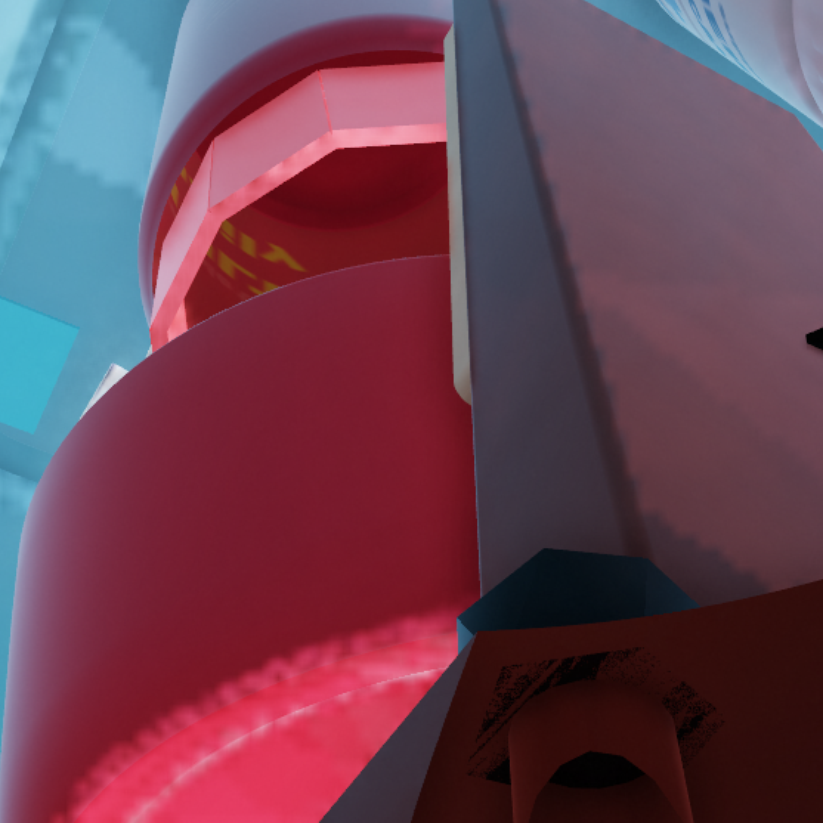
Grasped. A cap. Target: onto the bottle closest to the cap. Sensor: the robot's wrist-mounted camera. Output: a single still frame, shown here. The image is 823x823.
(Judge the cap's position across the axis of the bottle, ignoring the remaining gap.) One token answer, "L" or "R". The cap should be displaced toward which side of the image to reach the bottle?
R

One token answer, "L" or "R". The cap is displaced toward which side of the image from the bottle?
L

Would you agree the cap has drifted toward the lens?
Yes

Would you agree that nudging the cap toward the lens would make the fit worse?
Yes

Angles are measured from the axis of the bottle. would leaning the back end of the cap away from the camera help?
no

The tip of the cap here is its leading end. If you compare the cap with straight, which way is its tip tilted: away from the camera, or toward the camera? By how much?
Toward the camera, 13 degrees

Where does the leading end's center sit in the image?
[416, 573]

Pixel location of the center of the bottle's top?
[409, 373]

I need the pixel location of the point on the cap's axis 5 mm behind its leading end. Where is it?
[429, 636]

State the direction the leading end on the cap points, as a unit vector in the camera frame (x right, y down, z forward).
[-0.10, -0.65, 0.75]

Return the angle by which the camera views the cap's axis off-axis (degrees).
49°

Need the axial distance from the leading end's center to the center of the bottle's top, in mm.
28 mm

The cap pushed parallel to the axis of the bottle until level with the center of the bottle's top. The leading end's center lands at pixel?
[376, 371]

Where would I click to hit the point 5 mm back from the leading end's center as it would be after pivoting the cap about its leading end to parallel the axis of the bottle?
[426, 623]
